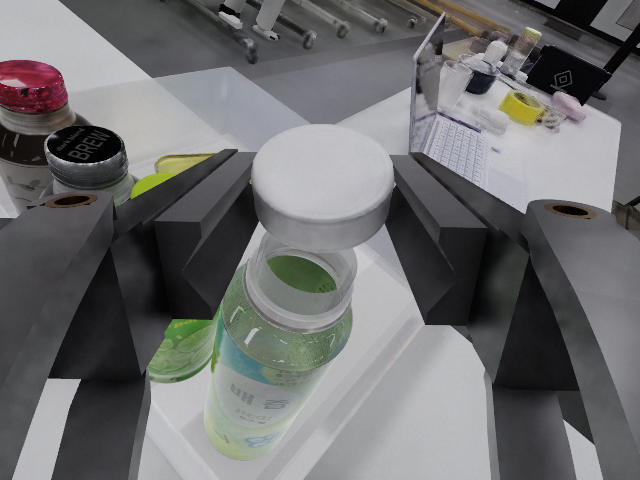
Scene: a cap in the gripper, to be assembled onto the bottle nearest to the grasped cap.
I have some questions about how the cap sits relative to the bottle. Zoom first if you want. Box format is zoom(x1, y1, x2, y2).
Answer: zoom(200, 110, 460, 370)
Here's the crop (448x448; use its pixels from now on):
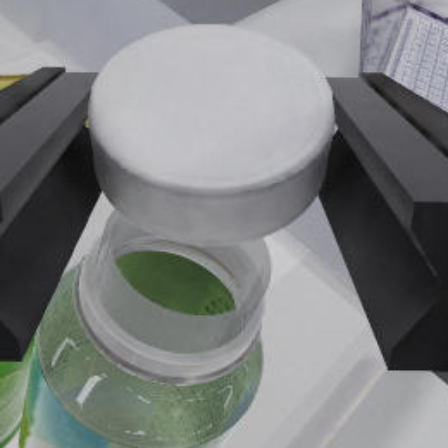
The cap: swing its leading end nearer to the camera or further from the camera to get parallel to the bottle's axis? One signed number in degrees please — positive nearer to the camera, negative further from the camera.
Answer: 10
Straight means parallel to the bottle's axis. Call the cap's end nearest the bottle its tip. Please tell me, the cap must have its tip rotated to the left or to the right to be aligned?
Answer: To the left.
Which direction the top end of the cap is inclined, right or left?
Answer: It is inclined to the left.
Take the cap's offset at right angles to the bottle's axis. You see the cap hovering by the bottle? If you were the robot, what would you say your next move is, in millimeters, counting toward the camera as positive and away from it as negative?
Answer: +2.1 mm
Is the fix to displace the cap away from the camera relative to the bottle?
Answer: No
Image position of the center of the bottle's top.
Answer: (189, 248)
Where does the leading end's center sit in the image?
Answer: (210, 151)
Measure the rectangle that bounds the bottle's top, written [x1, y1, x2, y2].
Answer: [102, 186, 270, 322]
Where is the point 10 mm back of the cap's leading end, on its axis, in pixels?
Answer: (211, 109)
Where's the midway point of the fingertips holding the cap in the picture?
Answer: (211, 124)
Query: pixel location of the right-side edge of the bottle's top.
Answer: (271, 279)
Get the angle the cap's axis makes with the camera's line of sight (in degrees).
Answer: 43°
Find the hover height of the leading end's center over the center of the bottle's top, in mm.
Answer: 23.2 mm
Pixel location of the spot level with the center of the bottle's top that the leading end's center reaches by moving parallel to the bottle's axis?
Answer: (179, 236)
